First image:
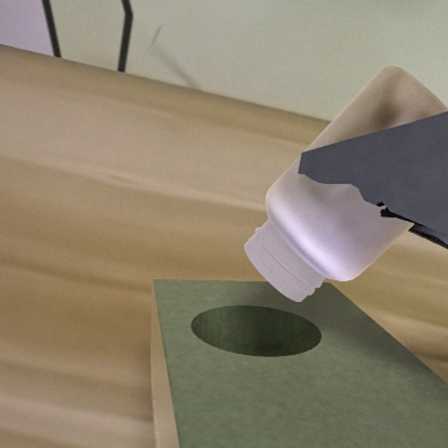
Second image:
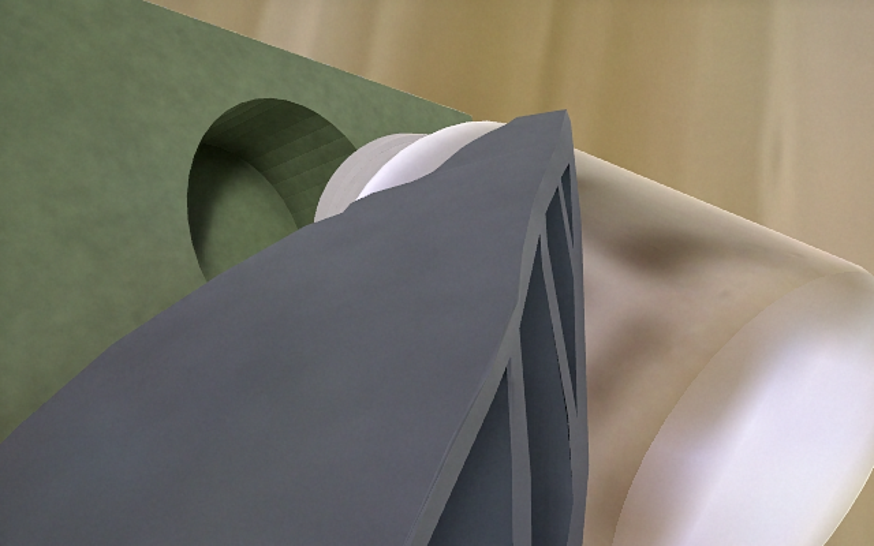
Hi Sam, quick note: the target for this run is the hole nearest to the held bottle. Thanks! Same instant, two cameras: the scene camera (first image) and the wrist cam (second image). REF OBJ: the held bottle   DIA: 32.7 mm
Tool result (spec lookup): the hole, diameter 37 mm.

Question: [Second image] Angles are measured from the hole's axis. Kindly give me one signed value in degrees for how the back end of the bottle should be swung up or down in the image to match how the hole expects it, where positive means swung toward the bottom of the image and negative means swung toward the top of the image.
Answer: -28°

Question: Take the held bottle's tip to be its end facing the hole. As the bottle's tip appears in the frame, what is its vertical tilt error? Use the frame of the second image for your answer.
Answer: Tip tilted up

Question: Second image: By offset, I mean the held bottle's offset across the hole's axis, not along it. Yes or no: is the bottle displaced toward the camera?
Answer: Yes

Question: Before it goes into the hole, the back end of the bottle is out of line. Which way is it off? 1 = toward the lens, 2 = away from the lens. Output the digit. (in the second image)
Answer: 1

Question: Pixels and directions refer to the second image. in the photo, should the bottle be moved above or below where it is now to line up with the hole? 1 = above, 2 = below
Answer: 1

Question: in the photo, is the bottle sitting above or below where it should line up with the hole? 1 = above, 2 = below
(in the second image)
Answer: 2

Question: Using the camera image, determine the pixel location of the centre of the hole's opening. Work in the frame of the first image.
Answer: (256, 328)

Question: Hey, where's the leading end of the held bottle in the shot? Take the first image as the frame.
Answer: (273, 272)

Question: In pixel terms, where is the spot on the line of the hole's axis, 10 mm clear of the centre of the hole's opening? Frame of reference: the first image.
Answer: (260, 294)

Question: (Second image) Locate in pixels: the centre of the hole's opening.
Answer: (303, 228)

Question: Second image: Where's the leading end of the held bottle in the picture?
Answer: (394, 220)

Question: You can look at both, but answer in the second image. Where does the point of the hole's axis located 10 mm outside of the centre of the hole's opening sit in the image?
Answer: (355, 210)

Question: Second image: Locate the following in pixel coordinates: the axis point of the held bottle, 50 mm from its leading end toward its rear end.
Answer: (714, 434)

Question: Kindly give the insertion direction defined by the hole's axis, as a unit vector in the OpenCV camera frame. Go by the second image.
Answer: [-0.77, 0.21, 0.61]

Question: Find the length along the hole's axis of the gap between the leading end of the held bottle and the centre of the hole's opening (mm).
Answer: 16.8 mm

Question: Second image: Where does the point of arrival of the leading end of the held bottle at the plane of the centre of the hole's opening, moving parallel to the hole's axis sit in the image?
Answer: (302, 250)

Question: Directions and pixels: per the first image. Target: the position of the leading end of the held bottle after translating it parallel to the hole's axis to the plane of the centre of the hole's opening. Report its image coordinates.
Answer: (267, 328)

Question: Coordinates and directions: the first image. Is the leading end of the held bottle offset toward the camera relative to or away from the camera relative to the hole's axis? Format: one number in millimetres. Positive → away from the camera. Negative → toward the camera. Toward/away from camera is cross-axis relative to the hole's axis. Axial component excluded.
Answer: 0.3

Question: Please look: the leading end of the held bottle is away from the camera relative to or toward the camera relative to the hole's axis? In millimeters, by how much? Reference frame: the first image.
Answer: away, 0.3 mm

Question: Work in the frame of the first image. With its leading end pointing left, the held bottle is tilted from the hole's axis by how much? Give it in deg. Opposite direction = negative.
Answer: 38
